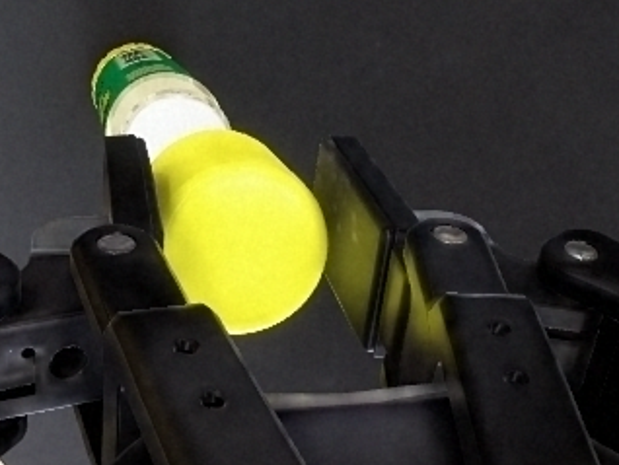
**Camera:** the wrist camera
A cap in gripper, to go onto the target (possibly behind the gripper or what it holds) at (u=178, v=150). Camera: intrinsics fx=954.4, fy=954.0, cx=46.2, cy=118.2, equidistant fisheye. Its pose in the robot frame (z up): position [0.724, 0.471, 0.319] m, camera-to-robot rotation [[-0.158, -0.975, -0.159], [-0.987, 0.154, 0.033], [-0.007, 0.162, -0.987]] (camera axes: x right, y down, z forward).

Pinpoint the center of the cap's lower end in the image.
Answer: (214, 206)
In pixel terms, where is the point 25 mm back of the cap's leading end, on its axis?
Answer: (237, 245)
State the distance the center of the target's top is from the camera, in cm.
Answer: 21.5 cm
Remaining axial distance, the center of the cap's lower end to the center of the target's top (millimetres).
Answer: Can't tell exactly when looking along the axis: probably 17 to 40 mm. A side view would help.
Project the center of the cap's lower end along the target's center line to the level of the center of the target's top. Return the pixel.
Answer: (192, 172)
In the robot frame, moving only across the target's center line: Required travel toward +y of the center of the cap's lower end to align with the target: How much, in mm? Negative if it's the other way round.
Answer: 2.5
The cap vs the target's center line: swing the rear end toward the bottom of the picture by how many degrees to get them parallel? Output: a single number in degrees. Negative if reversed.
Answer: -1
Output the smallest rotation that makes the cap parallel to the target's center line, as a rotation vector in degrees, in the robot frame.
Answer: [0, 1, 0]
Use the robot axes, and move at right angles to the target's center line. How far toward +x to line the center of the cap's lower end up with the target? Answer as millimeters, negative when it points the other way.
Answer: 5.6
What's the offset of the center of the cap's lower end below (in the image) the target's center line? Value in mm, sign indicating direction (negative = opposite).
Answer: 5.1
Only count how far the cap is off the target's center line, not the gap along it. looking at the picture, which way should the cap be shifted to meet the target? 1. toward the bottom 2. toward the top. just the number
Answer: 2
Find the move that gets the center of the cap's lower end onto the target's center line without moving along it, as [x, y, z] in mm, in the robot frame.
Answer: [5.6, 2.5, 0.0]
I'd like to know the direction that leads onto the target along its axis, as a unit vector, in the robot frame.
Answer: [0.00, 0.00, -1.00]
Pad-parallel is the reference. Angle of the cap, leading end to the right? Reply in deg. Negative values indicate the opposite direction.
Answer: -1
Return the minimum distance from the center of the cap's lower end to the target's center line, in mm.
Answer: 6.1 mm
